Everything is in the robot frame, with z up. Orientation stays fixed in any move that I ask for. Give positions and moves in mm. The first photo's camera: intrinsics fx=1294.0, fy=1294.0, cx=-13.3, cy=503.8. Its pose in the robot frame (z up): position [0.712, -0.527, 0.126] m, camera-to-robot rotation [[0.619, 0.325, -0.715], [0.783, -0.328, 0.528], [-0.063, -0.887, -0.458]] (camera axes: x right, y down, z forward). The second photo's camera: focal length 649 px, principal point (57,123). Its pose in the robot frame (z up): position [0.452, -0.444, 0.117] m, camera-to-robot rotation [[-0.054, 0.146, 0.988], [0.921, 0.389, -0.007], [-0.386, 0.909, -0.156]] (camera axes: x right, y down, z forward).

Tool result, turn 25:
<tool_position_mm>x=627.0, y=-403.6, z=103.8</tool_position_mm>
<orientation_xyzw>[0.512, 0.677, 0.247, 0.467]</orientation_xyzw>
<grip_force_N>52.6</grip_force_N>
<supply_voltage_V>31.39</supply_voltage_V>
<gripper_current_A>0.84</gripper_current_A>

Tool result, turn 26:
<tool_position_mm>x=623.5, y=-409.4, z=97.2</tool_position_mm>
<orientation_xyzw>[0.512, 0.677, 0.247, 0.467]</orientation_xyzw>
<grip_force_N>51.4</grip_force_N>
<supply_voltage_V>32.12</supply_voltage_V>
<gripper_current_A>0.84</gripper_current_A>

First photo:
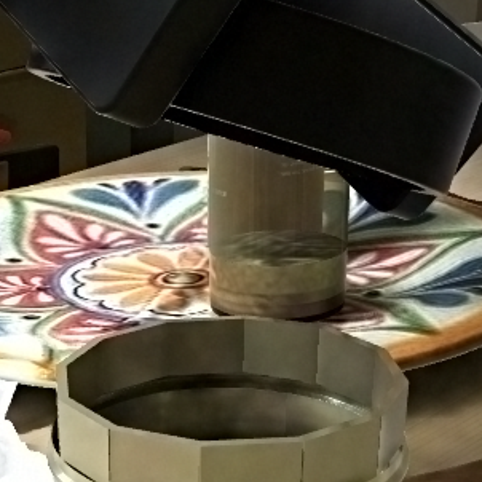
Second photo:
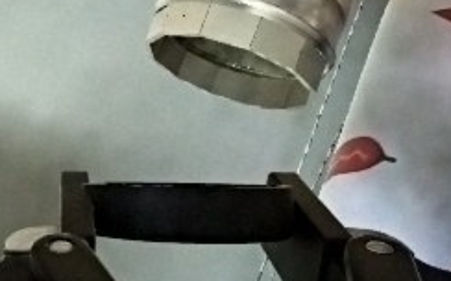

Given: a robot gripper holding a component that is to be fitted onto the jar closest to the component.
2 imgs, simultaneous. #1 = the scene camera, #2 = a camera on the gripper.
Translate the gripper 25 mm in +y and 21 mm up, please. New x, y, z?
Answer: x=623.5, y=-384.4, z=118.2

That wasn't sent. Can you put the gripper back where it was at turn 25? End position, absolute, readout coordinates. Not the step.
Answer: x=627.0, y=-403.6, z=103.8

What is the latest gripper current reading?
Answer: 0.84 A
